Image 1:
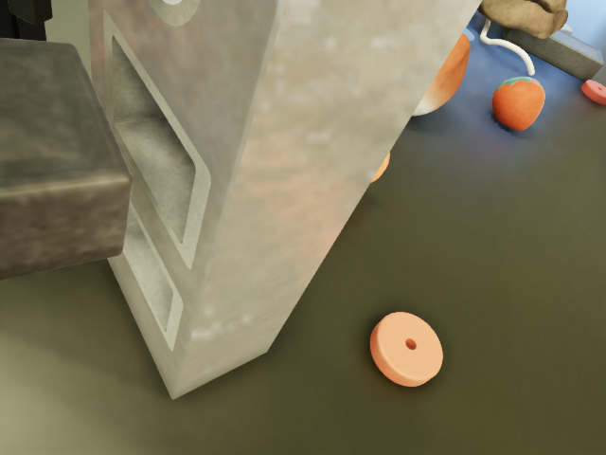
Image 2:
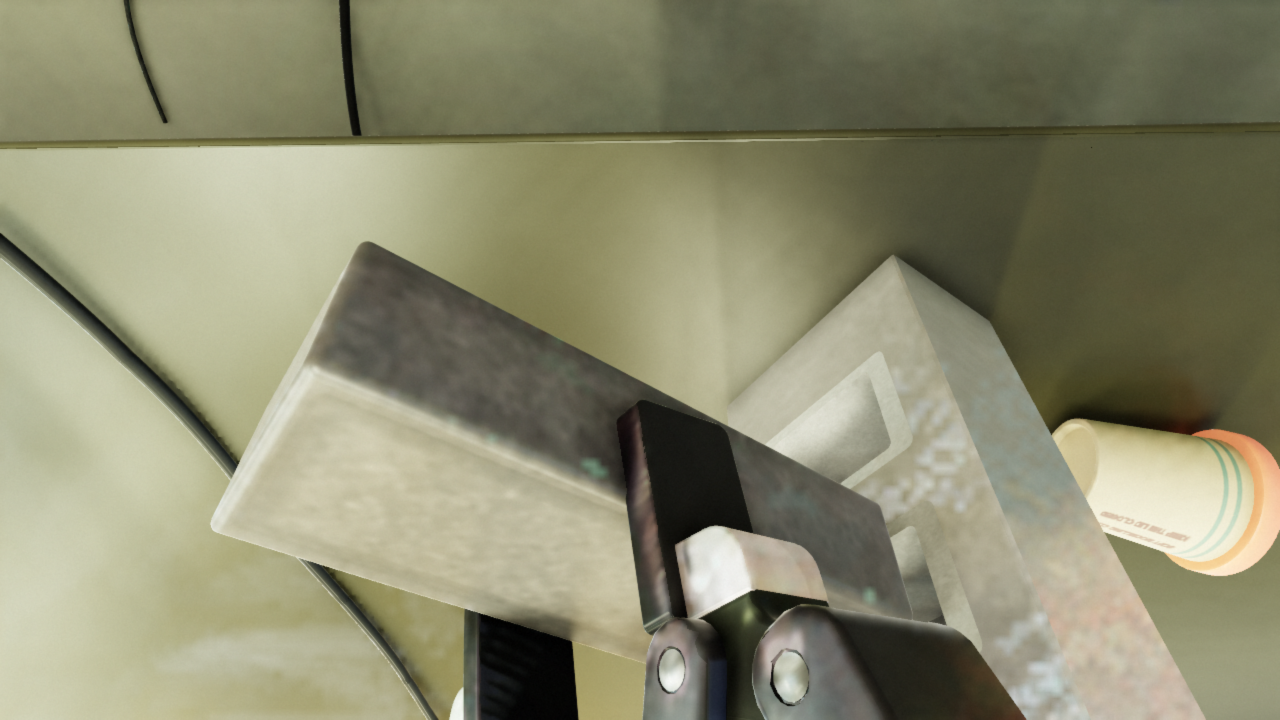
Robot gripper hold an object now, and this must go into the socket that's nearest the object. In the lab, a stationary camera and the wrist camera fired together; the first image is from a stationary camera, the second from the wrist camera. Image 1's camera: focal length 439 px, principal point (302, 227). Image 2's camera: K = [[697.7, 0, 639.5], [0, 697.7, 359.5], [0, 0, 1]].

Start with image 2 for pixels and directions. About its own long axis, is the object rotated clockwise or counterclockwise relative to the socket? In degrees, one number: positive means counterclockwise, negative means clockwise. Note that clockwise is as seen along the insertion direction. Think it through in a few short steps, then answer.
Across its leading end, its midline runs from (804, 547) to (827, 664)
Matched to the socket, that would run from (803, 547) to (828, 663)
So it's rolled about 1° clockwise
=> -1

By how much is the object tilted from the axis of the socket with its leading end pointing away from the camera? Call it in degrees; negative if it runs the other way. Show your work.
If it were straight, the object would be seen about 50° from end-on
It's seen about 45° from end-on
Its tail end leans 50 - 45 = 5° towards the camera, so its leading end points away from the camera
=> 5

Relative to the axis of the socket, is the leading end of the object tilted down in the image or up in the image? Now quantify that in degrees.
1° up

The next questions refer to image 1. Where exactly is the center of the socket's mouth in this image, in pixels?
(147, 140)

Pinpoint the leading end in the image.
(100, 148)

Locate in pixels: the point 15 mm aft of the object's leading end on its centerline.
(33, 152)

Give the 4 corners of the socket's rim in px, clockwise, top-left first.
(111, 31), (196, 166), (182, 247), (112, 122)

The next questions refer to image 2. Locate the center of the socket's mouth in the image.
(848, 626)

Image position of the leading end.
(814, 602)

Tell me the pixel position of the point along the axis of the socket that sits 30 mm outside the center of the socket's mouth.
(751, 584)

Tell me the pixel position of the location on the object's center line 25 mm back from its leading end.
(737, 570)

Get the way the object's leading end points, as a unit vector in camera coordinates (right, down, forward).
[0.80, 0.43, 0.43]

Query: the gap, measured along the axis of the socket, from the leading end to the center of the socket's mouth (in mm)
11.7

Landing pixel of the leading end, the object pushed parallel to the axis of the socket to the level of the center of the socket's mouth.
(850, 618)

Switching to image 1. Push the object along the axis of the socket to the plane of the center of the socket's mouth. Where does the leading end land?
(145, 141)

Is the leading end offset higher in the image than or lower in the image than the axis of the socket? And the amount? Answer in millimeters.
0.2 mm lower
